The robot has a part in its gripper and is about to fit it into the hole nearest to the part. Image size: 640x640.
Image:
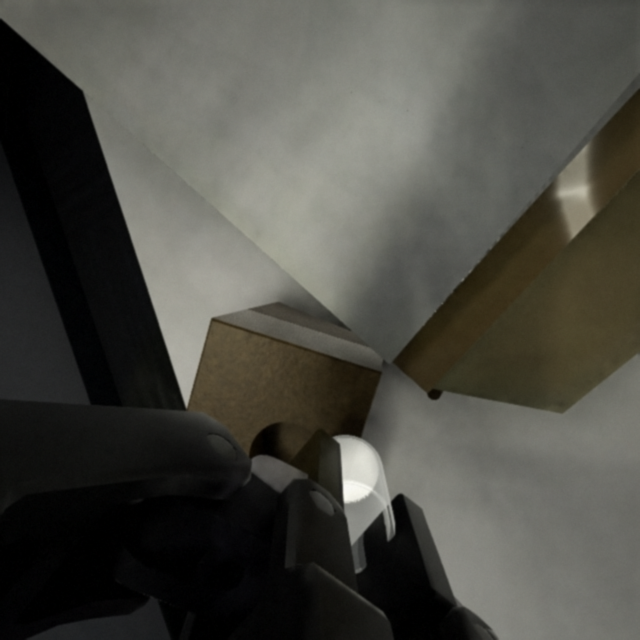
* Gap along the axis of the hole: 10 mm
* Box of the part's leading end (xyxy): [309, 434, 382, 504]
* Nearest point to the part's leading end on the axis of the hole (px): [281, 473]
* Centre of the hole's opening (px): [287, 460]
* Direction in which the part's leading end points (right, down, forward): [0.06, -0.10, 0.99]
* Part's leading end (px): [345, 469]

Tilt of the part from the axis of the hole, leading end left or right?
Left

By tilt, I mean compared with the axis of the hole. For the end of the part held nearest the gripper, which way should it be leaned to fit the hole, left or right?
left
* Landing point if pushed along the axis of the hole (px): [347, 456]

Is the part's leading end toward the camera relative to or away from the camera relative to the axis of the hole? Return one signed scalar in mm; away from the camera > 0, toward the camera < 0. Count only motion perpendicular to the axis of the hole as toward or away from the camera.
-8

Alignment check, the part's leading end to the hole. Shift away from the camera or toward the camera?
Away
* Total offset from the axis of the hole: 20 mm
